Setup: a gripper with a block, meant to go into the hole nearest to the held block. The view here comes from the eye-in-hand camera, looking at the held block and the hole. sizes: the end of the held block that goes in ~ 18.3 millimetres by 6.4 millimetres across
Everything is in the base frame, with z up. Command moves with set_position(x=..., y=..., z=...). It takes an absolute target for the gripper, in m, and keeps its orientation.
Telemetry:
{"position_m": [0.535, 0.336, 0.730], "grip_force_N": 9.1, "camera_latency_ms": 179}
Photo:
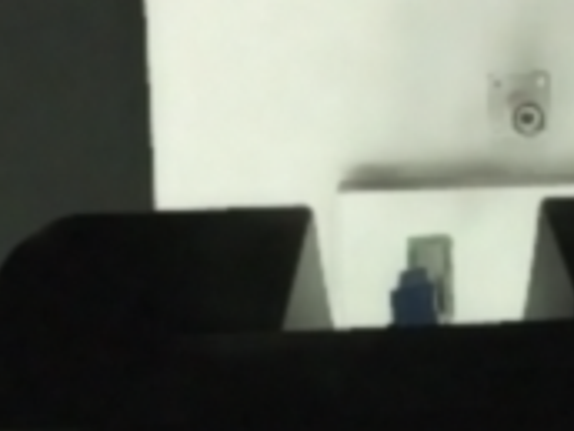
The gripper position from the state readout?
[0.535, 0.336, 0.730]

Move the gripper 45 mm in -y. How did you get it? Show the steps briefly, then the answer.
Now at [0.535, 0.336, 0.730]
Move by [0.000, -0.045, 0.000]
x: 0.535 + 0.000 = 0.535
y: 0.336 - 0.045 = 0.291
z: 0.730 + 0.000 = 0.730
So: set_position(x=0.535, y=0.291, z=0.730)

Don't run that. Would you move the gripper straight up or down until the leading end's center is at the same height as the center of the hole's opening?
set_position(x=0.535, y=0.336, z=0.700)
